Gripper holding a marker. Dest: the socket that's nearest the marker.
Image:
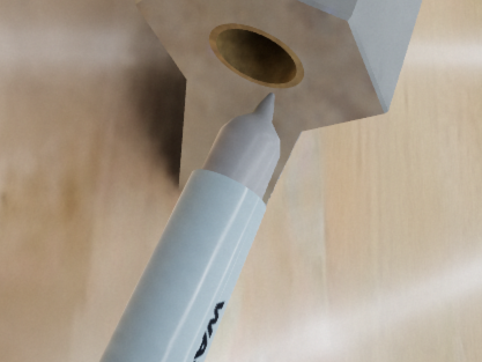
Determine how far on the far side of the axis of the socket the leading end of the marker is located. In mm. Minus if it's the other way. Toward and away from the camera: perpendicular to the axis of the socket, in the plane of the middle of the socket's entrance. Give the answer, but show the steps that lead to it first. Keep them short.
Leading end at x=272, y=94, socket at x=255, y=57
Gap along the axis ≈ 3.0 mm
Pushed straight in, it lands at x=279, y=76
Its miss has a component of 7.2 px away from the camera
Scale that way ≈ 3.45 px/mm
Offset = 7.2 / 3.45 = 2.1 mm
=> 2.1
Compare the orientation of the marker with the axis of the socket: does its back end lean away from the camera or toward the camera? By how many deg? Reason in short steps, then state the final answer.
If it were straight, the marker would be seen about 63° from end-on
It's seen about 65° from end-on
Its back end leans 65 - 63 = 2° away from the camera, so its leading end points toward the camera
=> 2° away
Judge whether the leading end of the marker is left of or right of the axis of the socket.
right
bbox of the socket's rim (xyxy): [216, 29, 296, 83]
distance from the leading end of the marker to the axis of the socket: 4.8 mm
